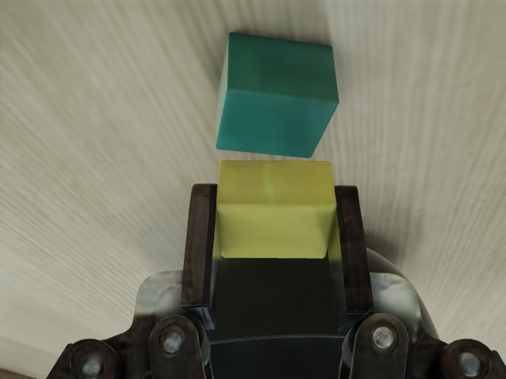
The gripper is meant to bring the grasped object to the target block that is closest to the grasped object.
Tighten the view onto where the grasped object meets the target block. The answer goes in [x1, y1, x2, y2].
[140, 50, 370, 280]
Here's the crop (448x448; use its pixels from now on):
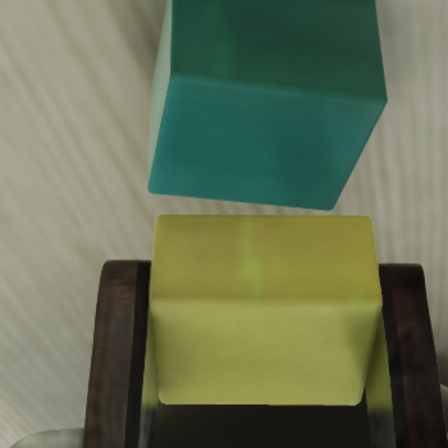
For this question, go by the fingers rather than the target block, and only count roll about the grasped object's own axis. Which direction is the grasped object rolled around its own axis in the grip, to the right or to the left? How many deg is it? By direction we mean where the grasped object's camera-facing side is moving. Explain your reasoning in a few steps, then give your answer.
Across its leading end, its midline runs from (159, 269) to (362, 270)
Square in the fingers, that would run from (159, 270) to (362, 269)
So it's rolled about 1° to the right
Answer: 1° right
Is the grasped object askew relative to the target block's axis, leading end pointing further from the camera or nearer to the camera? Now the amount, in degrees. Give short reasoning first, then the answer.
Leading end at (260, 269)
10 mm back along its center line: (262, 321)
If it were straight, that would be at (262, 326)
The difference has a component of 4.2 px nearer to the camera
At about 2.94 px/mm, that's 4.2 / 2.94 = 1.4 mm
Its rear end leans asin(1.4 / 10) = 8° that way, so its leading end points further from the camera
Answer: 8° further
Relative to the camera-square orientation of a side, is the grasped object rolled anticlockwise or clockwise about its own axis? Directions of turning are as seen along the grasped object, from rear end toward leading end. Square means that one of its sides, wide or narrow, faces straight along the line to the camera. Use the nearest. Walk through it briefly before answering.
Across its leading end, its midline runs from (159, 269) to (362, 270)
Square to the camera, that would run from (159, 272) to (362, 267)
So it's rolled about 3° clockwise
Answer: Clockwise
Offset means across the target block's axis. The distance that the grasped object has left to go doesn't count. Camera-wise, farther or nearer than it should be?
Farther
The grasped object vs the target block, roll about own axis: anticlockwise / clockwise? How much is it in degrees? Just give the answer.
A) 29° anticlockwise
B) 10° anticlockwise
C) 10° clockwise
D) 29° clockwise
B
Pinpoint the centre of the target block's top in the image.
(260, 152)
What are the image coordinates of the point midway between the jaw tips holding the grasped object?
(261, 284)
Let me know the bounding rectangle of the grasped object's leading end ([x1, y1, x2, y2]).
[154, 211, 373, 321]
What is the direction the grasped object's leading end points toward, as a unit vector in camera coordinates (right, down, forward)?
[0.01, -0.79, 0.62]
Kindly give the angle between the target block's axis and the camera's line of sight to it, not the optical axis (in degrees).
53
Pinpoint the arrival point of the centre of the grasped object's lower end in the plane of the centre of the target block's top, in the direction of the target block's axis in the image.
(257, 166)
